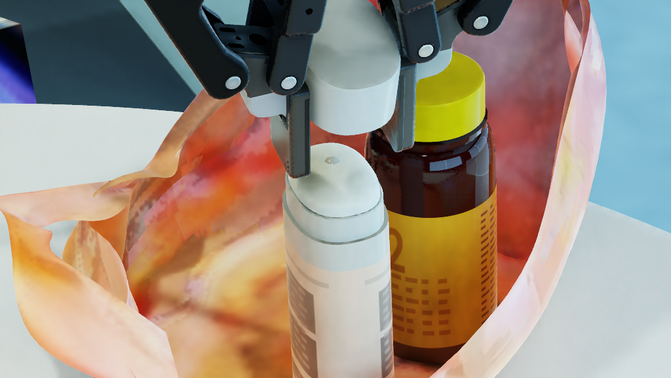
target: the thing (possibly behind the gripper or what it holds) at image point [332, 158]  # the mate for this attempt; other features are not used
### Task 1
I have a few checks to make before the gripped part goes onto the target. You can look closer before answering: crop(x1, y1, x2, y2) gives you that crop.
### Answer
crop(170, 0, 450, 280)
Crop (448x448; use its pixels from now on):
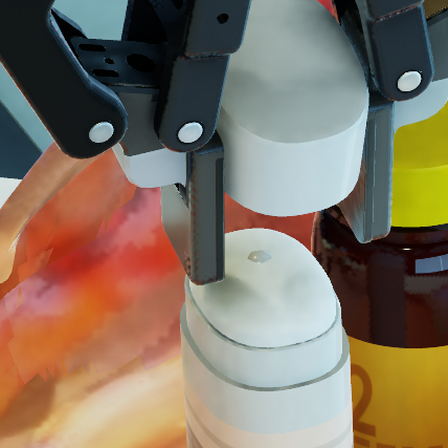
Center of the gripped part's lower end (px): [271, 133]
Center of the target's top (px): [260, 253]
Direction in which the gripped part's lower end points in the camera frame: [-0.07, 0.65, 0.76]
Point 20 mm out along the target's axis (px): [256, 169]
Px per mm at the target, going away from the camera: 2.6
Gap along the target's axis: 29.9 mm
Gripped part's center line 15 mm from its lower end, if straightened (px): [269, 67]
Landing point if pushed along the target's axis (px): [277, 261]

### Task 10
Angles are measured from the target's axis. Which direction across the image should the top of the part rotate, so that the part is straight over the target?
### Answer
Left

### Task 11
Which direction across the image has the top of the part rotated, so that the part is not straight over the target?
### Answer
Right

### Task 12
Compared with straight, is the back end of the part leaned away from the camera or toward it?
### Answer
Toward the camera

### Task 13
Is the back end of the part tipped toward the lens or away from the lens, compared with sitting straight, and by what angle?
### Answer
Toward the lens, 17°

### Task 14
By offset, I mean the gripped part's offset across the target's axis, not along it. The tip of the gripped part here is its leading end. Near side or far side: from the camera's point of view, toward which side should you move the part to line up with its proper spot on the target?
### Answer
Far side
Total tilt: 18 degrees
